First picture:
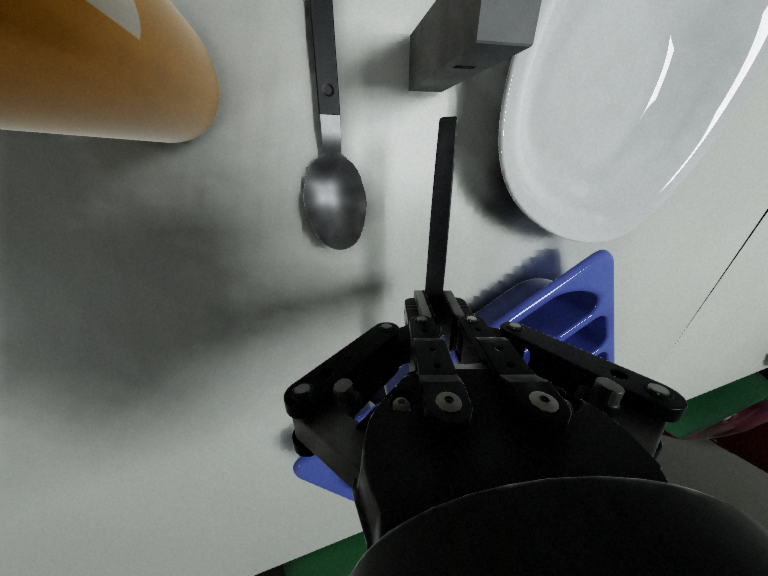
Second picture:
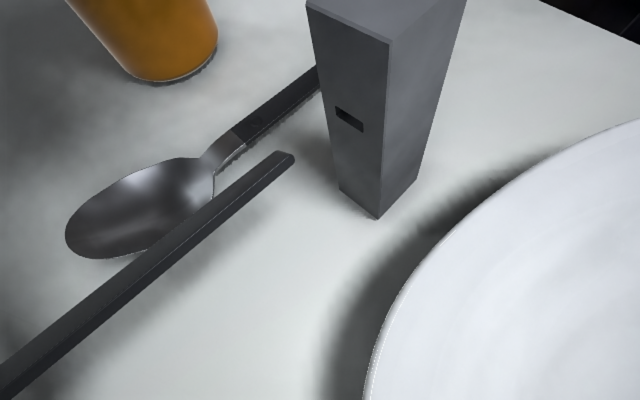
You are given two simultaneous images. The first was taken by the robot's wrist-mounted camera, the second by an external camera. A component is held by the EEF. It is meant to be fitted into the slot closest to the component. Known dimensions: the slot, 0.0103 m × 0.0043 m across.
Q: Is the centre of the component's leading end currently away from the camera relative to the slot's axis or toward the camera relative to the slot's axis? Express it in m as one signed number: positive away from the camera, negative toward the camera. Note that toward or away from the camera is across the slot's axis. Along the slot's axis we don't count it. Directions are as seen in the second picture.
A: 0.0033
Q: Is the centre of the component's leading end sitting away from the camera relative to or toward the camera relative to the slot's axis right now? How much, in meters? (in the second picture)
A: 0.0033 m away
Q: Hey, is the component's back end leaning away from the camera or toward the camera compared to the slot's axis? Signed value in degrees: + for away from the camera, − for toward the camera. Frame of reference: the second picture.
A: -2.3
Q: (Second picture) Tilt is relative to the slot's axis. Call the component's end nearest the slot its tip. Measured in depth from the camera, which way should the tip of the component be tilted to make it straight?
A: Toward the camera
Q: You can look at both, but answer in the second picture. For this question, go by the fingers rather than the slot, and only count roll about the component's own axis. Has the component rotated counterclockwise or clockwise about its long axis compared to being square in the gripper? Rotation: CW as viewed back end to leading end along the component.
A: Counterclockwise
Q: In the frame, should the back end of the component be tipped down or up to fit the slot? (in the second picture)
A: down
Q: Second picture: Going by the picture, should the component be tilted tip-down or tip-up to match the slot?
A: tip-up
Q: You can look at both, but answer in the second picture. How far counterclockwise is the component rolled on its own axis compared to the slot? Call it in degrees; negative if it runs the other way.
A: 30.3
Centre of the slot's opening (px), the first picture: (464, 67)
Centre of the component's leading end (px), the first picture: (448, 116)
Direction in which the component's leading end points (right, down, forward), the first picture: [0.00, -0.91, -0.41]
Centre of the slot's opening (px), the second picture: (349, 119)
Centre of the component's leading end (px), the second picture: (288, 154)
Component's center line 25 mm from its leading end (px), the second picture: (211, 215)
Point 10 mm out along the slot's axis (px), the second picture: (323, 142)
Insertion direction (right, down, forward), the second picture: [0.70, -0.68, 0.23]
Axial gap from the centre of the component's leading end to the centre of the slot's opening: 0.0185 m
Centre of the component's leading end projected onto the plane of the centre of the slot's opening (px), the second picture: (335, 111)
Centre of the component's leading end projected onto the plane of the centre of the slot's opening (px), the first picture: (453, 66)
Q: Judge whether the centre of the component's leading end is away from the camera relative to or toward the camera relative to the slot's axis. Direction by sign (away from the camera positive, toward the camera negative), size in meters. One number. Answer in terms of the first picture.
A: -0.0018
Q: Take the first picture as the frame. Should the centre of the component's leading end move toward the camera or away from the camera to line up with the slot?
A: Away
